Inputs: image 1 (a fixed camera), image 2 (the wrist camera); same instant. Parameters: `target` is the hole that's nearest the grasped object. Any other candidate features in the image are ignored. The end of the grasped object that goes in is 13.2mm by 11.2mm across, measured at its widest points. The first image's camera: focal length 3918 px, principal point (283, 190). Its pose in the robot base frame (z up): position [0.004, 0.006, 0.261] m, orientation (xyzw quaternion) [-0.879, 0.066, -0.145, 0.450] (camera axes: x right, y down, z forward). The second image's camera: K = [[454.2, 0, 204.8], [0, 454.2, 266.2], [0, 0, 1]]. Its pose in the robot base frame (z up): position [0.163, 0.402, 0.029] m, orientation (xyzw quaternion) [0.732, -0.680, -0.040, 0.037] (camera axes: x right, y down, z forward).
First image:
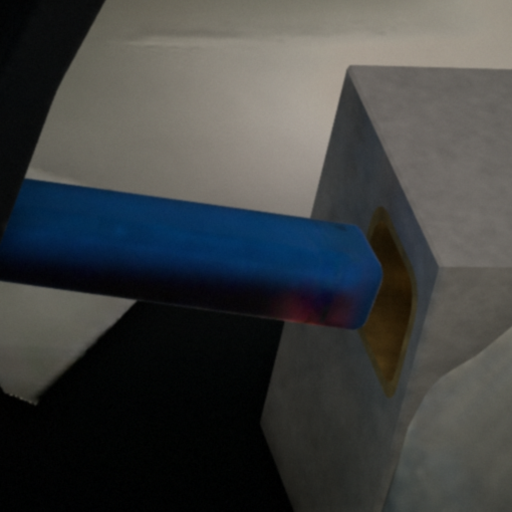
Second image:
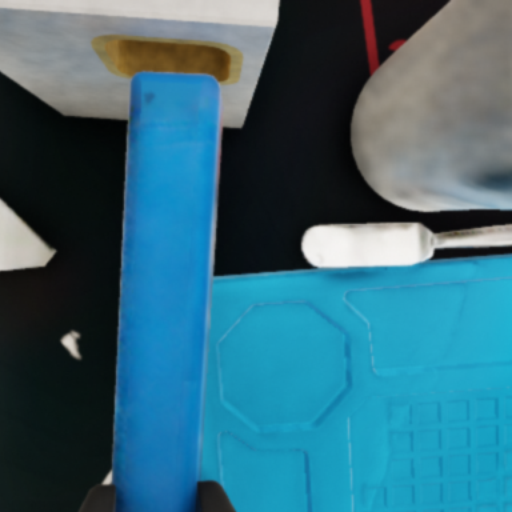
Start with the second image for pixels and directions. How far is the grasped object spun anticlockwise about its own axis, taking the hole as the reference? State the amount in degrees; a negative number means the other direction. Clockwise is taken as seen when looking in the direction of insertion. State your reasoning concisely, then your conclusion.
Across its leading end, its midline runs from (136, 82) to (221, 82)
Matched to the hole, that would run from (135, 80) to (221, 84)
So it's rolled about 6° anticlockwise
Answer: +6
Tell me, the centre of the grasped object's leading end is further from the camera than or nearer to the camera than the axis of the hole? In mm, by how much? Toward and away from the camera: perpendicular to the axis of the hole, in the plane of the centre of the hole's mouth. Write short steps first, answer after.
The second image: leading end at (178, 82), hole at (170, 63)
The first image: leading end at (366, 278), hole at (384, 299)
Let g be the gap along the axis, d the offset away from the second image's camera, and s the offset to the right in the second image
s ≈ 1.4 mm
In the second image it looks 2.5 mm out along the axis: 0.95 g + 0.3 d = 2.5
In the first image it looks -2.8 mm across the axis (down is positive): 0.73 d + 0.68 s = -2.8
Solving: g = 4.3 mm, d = -5.1 mm
Answer: Nearer, 5.1 mm
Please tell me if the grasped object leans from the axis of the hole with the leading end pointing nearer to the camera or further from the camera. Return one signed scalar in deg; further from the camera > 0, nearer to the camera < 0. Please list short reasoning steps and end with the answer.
Leading end at (178, 82)
50 mm back along its center line: (160, 421)
If it were straight, that would be at (158, 402)
The difference has a component of 23.2 px nearer to the camera
At about 2.82 px/mm, that's 23.2 / 2.82 = 8.2 mm
Its tail end leans asin(8.2 / 50) = 9° that way, so its leading end points further from the camera
Answer: +9
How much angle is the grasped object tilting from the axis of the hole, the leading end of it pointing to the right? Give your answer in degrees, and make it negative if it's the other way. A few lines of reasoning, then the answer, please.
Leading end at (178, 82)
50 mm back along its center line: (160, 421)
If it were straight, that would be at (158, 402)
The difference has a component of 2.8 px to the right
At about 6.57 px/mm, that's 2.8 / 6.57 = 0.4 mm
Its tail end leans asin(0.4 / 50) = 0° that way
Answer: 0
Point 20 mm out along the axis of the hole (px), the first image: (246, 298)
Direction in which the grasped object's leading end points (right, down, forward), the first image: [0.90, 0.13, 0.42]
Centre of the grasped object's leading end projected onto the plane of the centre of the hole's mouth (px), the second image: (180, 52)
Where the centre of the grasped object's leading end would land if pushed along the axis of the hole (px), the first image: (395, 278)
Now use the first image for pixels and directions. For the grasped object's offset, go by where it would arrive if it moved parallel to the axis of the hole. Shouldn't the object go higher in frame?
No
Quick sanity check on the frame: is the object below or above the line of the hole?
Above
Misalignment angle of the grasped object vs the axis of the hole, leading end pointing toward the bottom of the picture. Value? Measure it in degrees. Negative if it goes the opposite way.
+7
